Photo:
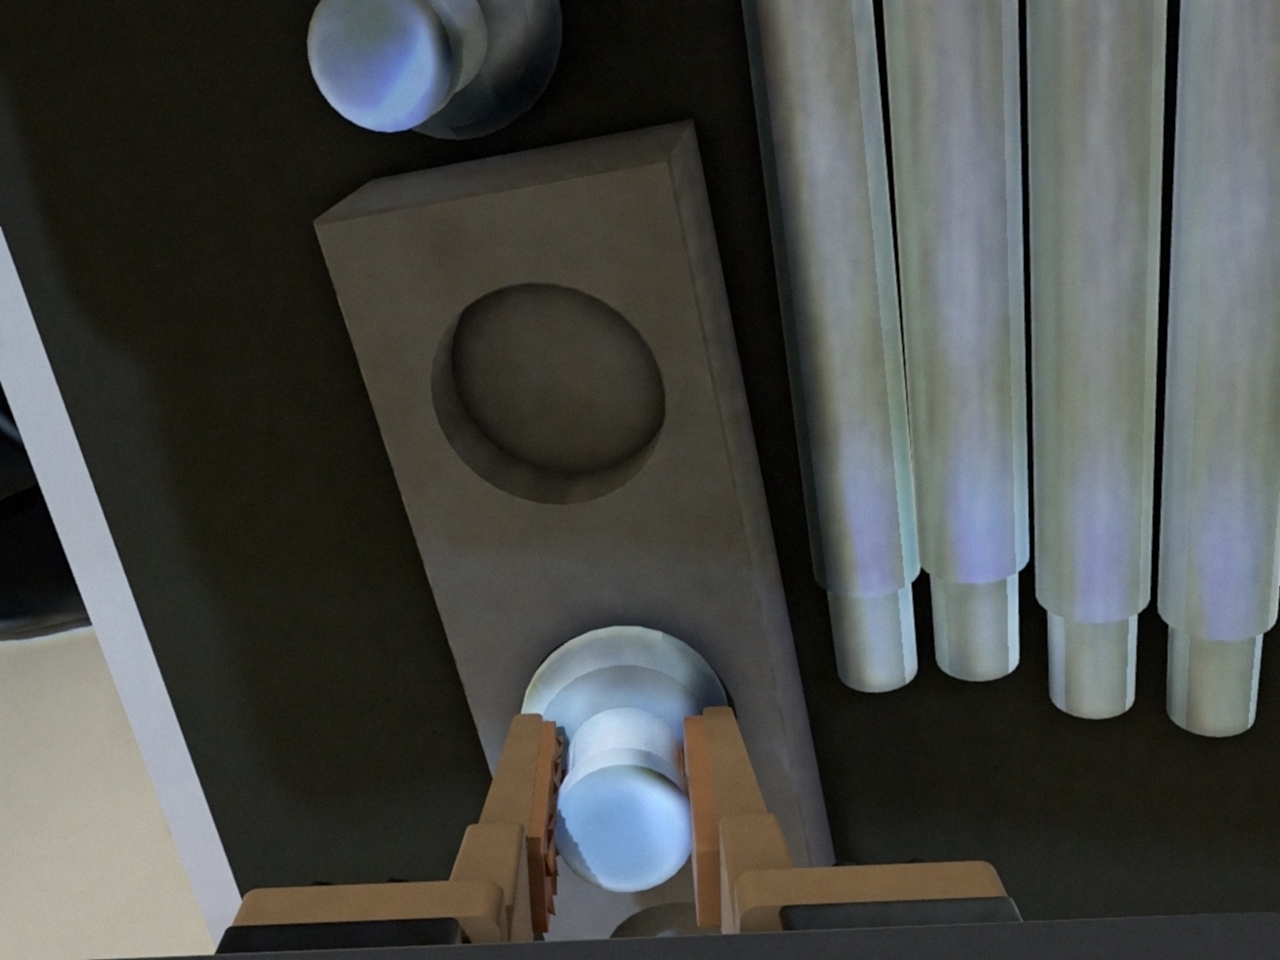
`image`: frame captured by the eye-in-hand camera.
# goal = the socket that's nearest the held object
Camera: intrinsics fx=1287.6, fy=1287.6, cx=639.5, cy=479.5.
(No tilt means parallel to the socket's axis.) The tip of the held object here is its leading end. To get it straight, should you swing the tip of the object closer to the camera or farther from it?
closer
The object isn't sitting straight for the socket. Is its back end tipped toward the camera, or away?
Toward
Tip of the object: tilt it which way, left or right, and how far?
7° to the right
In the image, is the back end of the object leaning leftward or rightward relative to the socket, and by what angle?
Rightward, 7°
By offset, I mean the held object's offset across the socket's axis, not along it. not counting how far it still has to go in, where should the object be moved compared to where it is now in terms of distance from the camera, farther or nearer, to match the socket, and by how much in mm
farther, 4.8 mm
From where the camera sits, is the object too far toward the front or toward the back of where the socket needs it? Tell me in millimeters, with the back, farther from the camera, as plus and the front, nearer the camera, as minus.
-4.8 mm
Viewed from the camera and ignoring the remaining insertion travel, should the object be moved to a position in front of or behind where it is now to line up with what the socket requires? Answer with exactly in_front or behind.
behind
